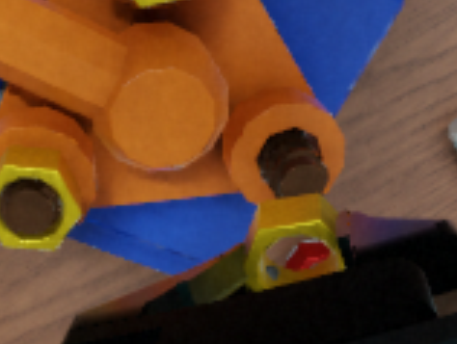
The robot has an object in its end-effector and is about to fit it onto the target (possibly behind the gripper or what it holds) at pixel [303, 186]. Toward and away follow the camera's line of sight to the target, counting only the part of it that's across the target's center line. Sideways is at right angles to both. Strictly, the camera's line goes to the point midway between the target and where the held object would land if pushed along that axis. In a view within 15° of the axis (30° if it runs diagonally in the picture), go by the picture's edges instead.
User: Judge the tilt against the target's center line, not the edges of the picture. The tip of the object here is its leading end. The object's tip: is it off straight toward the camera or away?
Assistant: Away, by 8°.
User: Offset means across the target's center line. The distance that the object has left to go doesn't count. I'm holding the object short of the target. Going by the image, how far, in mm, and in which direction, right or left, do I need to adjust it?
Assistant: 10.2 mm, right
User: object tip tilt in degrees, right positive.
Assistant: 14
